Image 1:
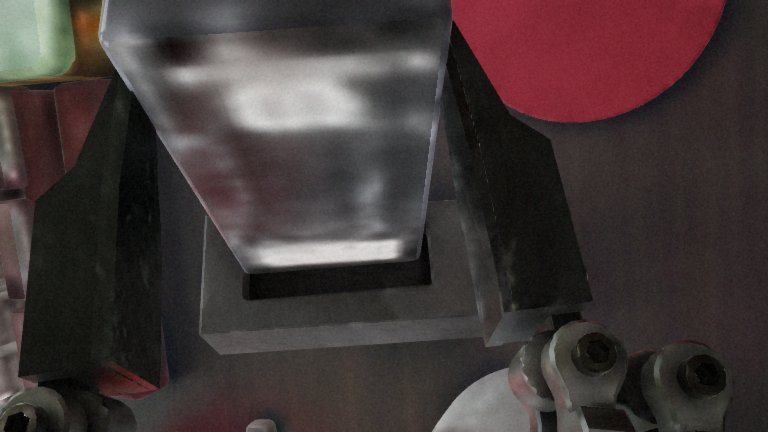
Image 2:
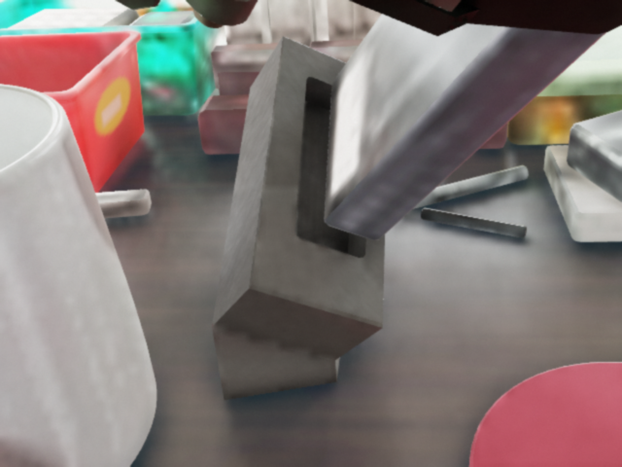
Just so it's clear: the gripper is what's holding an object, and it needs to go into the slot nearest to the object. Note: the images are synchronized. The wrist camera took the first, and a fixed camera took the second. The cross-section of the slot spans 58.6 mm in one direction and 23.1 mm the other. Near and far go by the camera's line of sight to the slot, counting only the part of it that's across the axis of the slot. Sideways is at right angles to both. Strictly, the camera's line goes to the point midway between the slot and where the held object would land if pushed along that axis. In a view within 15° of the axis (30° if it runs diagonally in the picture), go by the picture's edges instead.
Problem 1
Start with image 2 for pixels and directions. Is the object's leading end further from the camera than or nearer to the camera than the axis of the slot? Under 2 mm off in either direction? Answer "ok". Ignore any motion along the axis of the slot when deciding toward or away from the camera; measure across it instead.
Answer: Further
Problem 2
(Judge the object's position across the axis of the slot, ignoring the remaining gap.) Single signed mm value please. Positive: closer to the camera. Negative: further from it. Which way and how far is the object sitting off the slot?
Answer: -3.4
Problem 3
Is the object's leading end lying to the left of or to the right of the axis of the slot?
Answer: Right
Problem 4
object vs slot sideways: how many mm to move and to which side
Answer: 3.2 mm, left
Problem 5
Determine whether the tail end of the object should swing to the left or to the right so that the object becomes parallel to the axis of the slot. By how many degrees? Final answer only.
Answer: 1° right
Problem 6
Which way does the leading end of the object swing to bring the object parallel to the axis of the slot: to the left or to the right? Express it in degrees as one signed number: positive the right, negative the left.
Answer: -1
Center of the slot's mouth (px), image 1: (337, 258)
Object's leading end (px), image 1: (332, 243)
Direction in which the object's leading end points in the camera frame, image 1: [0.00, 0.40, 0.92]
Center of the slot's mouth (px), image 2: (334, 162)
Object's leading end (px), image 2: (351, 159)
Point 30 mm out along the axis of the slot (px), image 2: (388, 101)
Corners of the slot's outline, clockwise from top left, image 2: (307, 75), (371, 101), (365, 259), (290, 235)
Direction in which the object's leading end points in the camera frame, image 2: [-0.43, 0.46, 0.78]
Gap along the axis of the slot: 2.1 mm
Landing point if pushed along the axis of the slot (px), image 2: (348, 163)
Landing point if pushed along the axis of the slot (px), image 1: (332, 245)
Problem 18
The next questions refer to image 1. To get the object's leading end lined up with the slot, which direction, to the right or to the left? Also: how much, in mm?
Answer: 0.7 mm right
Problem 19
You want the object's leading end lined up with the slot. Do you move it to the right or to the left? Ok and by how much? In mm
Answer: 0.7 mm right
